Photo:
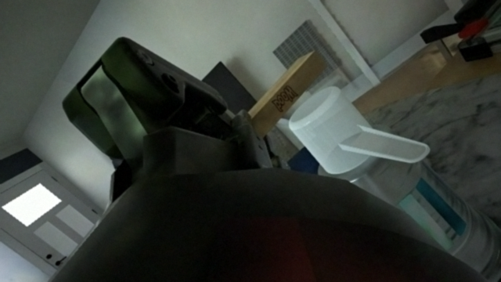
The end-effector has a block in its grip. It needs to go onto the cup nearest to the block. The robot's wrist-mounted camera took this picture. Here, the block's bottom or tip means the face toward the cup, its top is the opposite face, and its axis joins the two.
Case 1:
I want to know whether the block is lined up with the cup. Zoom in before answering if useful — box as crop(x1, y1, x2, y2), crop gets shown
crop(230, 60, 360, 190)
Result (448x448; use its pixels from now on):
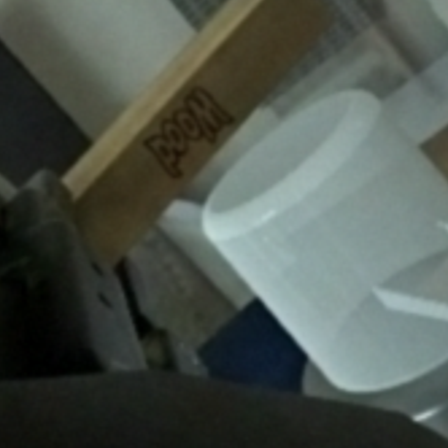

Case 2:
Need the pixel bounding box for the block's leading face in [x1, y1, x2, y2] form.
[58, 18, 338, 285]

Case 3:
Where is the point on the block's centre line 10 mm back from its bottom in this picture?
(163, 116)

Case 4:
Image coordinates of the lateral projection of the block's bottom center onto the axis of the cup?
(239, 109)

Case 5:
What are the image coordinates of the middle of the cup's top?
(276, 153)

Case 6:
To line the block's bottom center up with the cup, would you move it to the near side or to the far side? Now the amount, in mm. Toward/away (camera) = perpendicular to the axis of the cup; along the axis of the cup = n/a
Unclear from this view: probably between 1.0 mm to the near side and 9.0 mm to the far side. A closer look or another angle would help.

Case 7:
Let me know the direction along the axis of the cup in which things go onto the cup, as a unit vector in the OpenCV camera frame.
[0.67, 0.71, 0.20]

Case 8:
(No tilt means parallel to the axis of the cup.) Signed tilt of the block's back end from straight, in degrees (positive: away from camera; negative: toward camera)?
-5°

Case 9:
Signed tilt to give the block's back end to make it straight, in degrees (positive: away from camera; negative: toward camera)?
+5°

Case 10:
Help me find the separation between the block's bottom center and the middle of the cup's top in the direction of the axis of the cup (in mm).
12.3 mm

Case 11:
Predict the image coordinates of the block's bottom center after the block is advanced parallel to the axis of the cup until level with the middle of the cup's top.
(231, 194)

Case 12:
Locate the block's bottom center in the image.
(194, 151)
